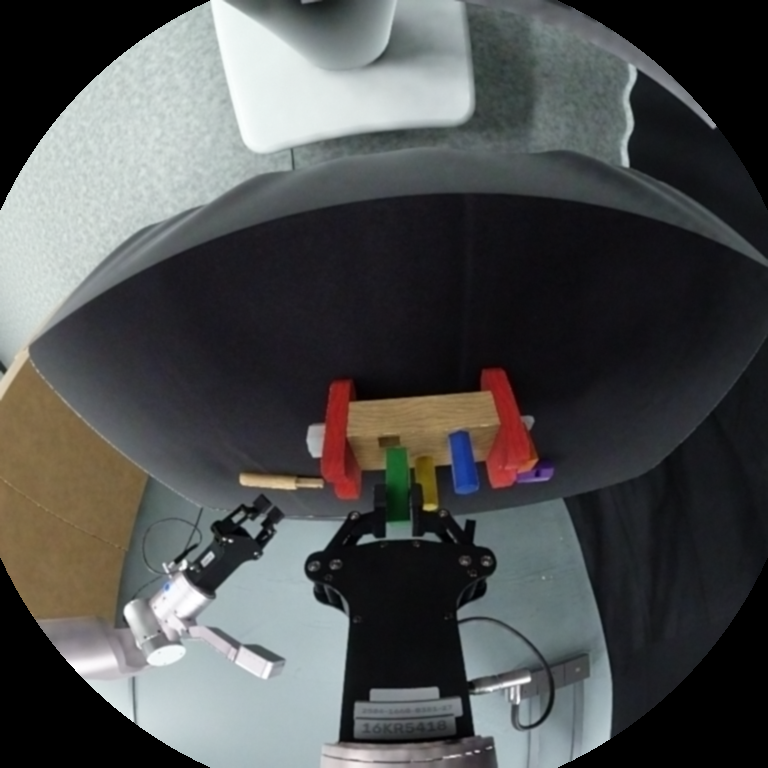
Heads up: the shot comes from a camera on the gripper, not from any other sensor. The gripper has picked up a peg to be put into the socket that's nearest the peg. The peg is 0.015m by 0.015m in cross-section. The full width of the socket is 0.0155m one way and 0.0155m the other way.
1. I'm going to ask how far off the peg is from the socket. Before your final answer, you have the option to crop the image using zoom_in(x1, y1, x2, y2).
zoom_in(350, 400, 450, 500)
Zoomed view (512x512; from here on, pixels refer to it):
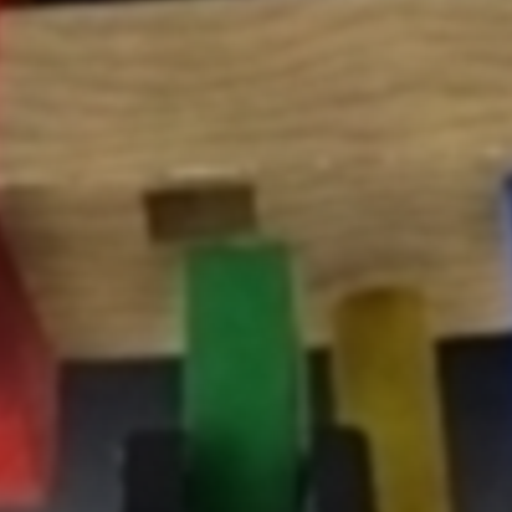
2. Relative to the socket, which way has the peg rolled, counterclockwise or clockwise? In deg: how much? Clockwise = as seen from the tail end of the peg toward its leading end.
Counterclockwise, 4°
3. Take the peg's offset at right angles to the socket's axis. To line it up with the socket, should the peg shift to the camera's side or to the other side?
the camera's side
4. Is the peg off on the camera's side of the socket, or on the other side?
the other side
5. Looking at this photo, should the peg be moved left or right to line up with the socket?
It should be moved left.
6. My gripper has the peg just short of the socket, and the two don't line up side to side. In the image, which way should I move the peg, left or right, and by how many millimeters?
Left, 5.6 mm
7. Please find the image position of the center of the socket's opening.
[202, 217]
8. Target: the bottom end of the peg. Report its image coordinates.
[243, 265]
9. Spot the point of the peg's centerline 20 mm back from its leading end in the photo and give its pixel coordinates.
[247, 395]
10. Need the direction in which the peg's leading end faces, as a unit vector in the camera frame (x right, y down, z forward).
[-0.01, -0.76, 0.65]
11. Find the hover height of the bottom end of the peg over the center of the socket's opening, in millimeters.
4.3 mm
